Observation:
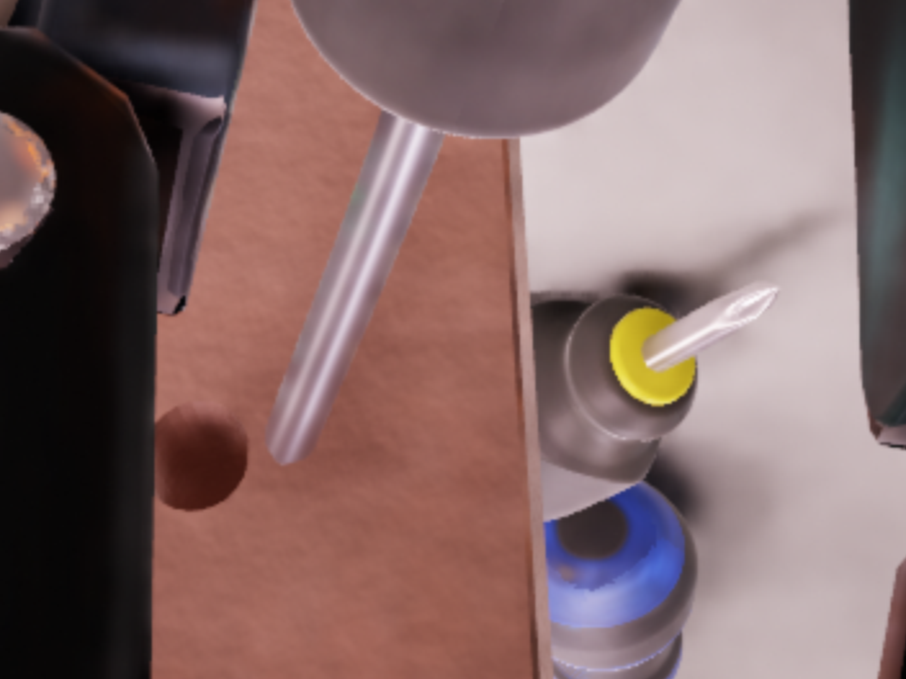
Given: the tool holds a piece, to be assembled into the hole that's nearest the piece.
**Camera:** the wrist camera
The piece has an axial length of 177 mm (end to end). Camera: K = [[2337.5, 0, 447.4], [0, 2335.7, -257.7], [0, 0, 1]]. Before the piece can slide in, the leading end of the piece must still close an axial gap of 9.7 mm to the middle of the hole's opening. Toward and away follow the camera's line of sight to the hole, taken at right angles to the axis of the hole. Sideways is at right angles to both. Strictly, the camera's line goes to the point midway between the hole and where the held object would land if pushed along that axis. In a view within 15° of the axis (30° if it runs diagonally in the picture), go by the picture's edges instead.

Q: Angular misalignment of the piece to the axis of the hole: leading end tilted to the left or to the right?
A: left
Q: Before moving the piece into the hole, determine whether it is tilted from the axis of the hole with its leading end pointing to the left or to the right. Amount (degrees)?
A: left, 17 degrees
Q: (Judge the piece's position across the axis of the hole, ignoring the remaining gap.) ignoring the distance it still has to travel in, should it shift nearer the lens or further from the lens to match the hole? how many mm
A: further from the lens, 7.4 mm
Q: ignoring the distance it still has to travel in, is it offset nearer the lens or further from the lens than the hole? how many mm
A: nearer the lens, 7.4 mm
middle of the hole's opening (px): [196, 455]
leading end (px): [282, 456]
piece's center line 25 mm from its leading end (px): [332, 326]
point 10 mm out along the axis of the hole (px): [175, 416]
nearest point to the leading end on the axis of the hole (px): [175, 418]
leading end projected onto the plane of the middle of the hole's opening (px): [298, 492]
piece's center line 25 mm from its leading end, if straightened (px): [234, 347]
